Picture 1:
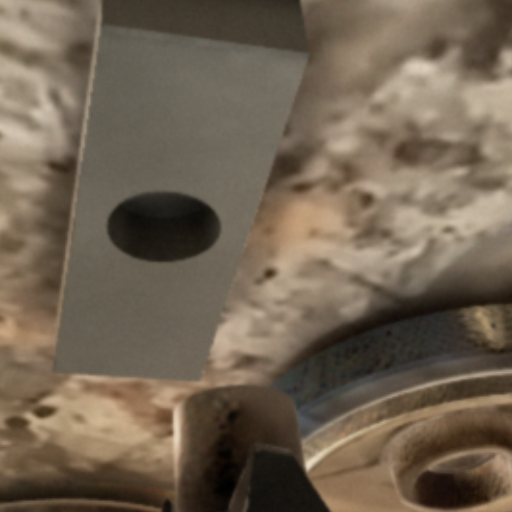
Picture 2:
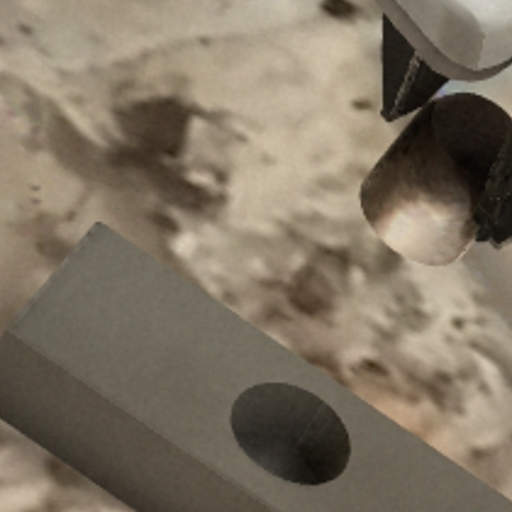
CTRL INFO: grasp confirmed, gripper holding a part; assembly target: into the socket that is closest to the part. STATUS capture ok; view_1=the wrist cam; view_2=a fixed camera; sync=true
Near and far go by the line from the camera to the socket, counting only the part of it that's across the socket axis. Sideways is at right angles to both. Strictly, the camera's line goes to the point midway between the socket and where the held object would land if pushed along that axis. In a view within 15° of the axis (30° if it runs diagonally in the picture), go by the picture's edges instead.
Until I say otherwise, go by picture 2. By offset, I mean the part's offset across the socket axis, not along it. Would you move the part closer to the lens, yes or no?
Yes
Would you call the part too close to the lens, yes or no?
No
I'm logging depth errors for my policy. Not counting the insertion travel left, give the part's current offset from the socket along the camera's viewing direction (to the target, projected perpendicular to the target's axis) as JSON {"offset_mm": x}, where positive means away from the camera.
{"offset_mm": 9}
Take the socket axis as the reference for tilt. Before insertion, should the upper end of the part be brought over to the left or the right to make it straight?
left
